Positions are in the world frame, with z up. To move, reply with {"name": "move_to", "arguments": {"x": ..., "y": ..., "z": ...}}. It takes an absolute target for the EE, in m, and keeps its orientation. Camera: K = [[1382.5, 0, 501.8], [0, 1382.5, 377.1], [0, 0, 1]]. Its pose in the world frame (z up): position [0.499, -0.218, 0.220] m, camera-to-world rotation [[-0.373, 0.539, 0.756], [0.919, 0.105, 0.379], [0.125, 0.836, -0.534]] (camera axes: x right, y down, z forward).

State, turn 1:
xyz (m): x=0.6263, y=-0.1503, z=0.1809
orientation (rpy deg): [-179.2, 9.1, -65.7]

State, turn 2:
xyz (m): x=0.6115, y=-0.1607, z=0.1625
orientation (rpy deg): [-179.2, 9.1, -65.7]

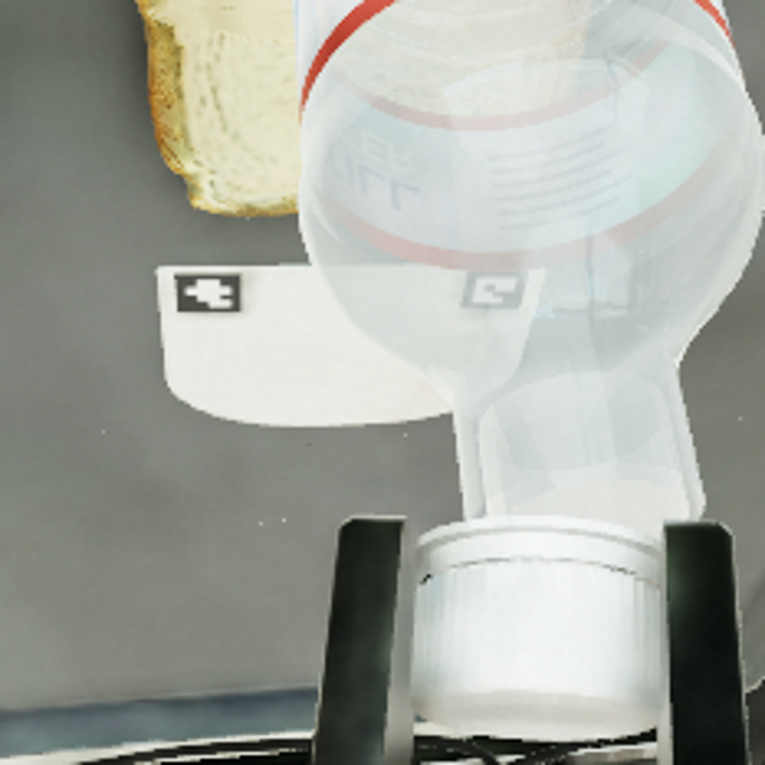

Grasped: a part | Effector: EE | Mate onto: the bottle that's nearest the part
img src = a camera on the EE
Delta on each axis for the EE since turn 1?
x=-0.0148, y=-0.0104, z=-0.0184

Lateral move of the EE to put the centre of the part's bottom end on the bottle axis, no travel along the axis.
{"name": "move_to", "arguments": {"x": 0.6172, "y": -0.1513, "z": 0.1625}}
